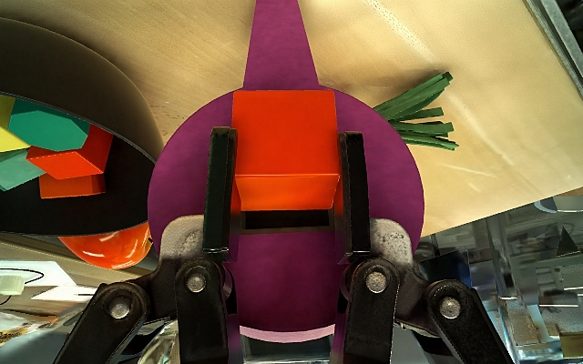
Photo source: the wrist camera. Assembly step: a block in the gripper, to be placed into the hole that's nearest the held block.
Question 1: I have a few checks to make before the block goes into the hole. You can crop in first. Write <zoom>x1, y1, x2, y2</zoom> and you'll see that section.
<zoom>210, 70, 400, 260</zoom>
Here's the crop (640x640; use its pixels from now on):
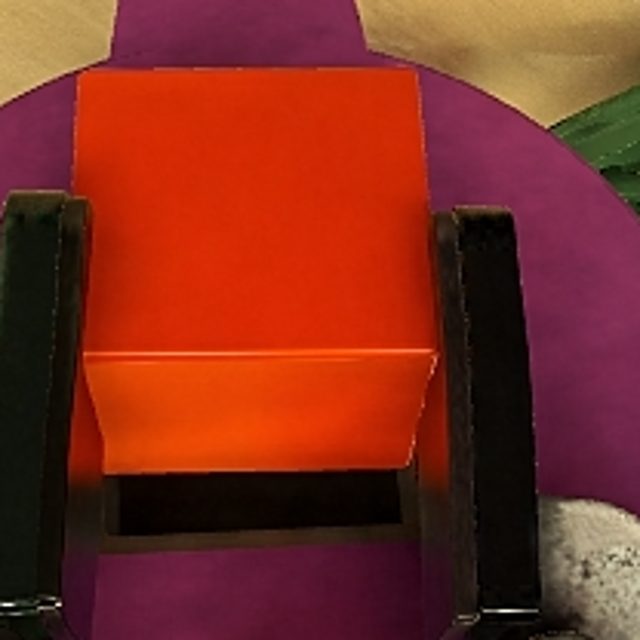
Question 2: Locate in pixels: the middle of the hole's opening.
(256,392)
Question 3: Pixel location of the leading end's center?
(250,339)
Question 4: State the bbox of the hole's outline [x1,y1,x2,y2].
[104, 261, 421, 537]
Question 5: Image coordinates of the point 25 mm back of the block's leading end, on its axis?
(250,215)
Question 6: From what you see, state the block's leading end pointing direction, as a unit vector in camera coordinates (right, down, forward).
[-0.02, 0.44, 0.90]
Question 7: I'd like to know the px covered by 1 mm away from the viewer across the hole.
7.8
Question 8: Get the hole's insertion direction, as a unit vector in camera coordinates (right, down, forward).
[-0.01, 0.46, 0.89]
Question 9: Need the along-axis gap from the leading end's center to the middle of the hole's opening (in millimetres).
9.1 mm
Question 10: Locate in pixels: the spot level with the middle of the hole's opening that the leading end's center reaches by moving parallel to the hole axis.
(251,377)
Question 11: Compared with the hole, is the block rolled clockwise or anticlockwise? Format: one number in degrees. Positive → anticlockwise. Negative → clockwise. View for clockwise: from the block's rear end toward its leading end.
-2
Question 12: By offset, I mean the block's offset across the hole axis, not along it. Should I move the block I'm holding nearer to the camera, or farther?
I should move it nearer.
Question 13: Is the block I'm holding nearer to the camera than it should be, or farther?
It's farther than it should be.
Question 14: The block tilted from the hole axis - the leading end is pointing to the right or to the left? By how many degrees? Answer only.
0°
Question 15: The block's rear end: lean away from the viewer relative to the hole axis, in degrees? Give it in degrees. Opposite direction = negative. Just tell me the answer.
-1
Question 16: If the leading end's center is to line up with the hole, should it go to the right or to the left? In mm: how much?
right, 0.6 mm
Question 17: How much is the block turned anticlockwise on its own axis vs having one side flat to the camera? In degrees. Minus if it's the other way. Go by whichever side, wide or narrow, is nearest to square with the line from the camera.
+1
